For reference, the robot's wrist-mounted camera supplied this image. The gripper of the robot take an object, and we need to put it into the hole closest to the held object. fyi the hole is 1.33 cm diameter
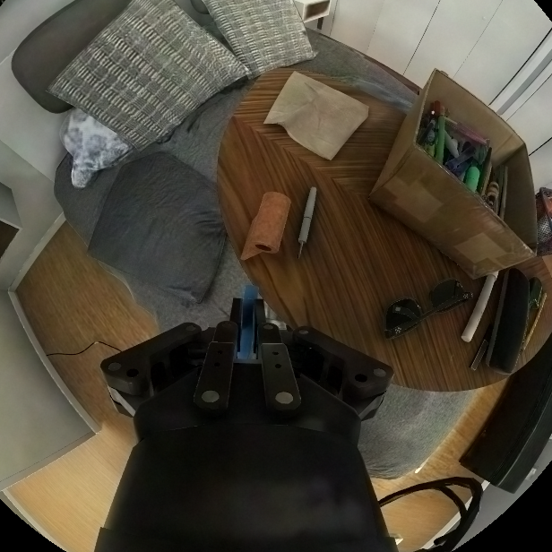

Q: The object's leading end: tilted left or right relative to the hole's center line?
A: Left
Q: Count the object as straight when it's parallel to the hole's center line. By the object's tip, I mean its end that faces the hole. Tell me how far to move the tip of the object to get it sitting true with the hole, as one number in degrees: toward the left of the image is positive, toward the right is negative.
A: -9°
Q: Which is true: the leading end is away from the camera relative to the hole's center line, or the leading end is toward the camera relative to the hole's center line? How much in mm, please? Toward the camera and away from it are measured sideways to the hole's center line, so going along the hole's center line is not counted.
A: Unclear from this view: somewhere between 9.0 mm toward and 3.0 mm away. I'd look again from closer, or from another side.
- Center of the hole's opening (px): [263, 247]
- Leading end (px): [251, 286]
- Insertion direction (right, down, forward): [0.27, -0.91, 0.31]
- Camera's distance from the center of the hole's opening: 19.8 cm
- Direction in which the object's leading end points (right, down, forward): [0.11, -0.92, 0.38]
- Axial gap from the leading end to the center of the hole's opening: 31.9 mm
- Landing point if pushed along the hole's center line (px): [263, 247]
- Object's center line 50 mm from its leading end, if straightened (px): [233, 350]
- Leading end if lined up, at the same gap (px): [252, 286]
